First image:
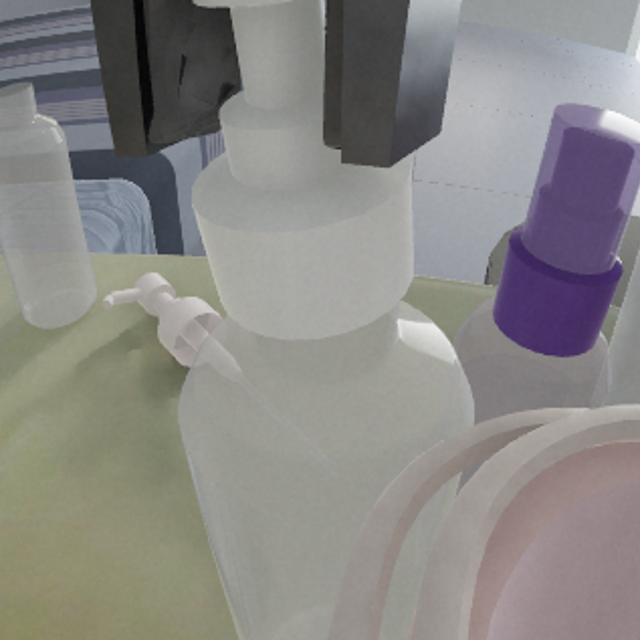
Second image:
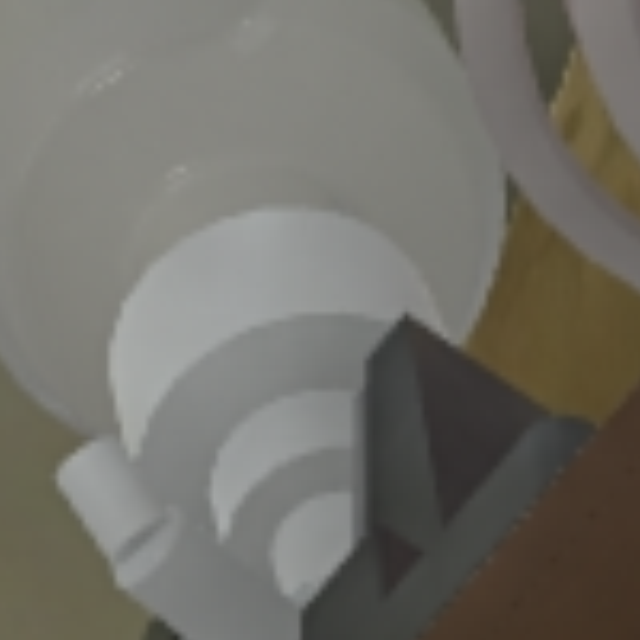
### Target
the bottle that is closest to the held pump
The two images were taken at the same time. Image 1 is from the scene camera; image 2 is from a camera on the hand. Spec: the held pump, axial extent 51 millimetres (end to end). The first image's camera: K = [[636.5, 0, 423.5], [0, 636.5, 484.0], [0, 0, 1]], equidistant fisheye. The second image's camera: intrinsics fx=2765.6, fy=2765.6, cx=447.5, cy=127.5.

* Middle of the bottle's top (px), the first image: [327, 330]
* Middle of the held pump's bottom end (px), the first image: [315, 275]
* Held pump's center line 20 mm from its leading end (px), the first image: [298, 133]
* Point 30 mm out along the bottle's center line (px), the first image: [335, 124]
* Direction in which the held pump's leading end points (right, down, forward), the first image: [-0.01, 0.56, 0.83]
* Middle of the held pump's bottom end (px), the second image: [273, 348]
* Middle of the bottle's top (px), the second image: [254, 279]
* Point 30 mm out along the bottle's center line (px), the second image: [303, 442]
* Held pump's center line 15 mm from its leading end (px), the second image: [304, 455]
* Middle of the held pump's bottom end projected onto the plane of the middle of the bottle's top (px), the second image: [259, 300]
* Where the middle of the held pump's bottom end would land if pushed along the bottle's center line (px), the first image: [315, 333]

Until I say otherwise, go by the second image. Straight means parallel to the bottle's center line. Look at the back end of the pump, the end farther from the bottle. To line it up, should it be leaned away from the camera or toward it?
Toward it

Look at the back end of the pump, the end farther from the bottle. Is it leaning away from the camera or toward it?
Away

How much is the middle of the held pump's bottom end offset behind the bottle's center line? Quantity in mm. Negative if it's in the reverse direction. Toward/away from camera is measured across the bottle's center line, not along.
+2

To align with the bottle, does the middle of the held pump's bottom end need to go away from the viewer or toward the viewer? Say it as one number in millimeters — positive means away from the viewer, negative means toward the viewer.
-2
